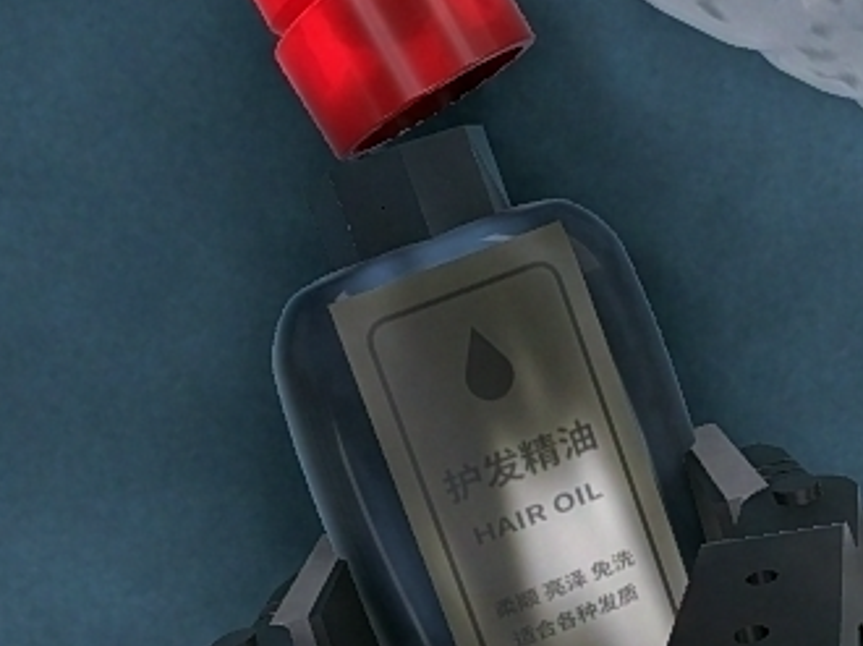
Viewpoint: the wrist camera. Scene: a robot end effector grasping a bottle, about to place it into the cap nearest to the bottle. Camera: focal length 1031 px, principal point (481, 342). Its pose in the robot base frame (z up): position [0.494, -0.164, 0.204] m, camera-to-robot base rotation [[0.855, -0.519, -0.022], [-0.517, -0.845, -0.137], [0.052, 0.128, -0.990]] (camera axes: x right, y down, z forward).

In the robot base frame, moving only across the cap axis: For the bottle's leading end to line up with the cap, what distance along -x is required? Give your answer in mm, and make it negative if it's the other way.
-9.1

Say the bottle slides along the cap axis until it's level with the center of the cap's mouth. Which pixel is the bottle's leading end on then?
(380, 135)

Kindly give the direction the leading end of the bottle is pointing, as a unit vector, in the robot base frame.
[0.20, 0.98, -0.03]

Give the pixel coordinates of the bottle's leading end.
(393, 156)

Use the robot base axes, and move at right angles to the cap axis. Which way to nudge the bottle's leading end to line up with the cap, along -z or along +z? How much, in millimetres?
Unclear from this view: somewhere between 4.0 mm -z and 9.0 mm +z. A closer look or another angle would help.

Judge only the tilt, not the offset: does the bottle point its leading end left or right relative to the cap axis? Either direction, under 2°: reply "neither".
right

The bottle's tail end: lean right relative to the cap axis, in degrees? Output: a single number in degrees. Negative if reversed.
-11

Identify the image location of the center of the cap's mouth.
(437, 101)

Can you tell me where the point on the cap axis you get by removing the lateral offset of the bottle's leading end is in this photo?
(449, 121)

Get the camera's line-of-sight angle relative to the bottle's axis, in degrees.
85°

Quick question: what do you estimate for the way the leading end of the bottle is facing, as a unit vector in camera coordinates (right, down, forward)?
[-0.34, -0.93, -0.11]

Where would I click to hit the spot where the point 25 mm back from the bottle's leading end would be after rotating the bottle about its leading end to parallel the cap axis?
(487, 310)

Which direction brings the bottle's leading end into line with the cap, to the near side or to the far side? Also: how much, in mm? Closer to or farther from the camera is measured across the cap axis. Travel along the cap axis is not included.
Hard to tell from this view: somewhere between 8.0 mm to the near side and 7.0 mm to the far side. A closer look or another angle would help.
